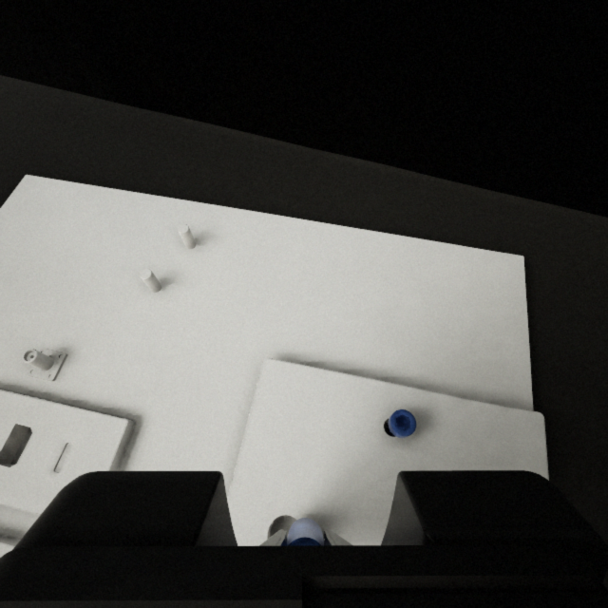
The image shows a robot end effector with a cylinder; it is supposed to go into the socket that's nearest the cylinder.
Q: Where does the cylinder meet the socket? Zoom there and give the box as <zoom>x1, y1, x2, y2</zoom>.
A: <zoom>230, 440, 370, 580</zoom>
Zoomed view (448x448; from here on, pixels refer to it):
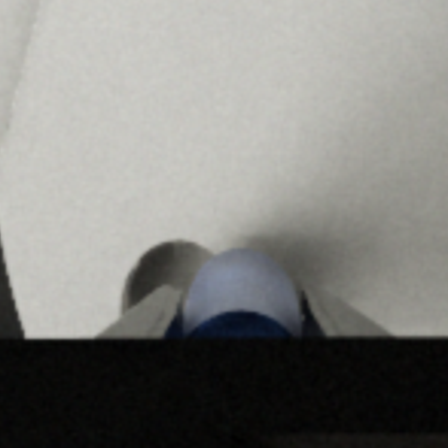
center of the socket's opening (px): [178, 307]
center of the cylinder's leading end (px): [243, 310]
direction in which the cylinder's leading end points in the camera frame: [0.01, 0.40, 0.92]
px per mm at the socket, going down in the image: 8.2
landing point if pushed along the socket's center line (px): [243, 308]

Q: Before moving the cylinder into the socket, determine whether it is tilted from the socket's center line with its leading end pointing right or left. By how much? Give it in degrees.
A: 0°
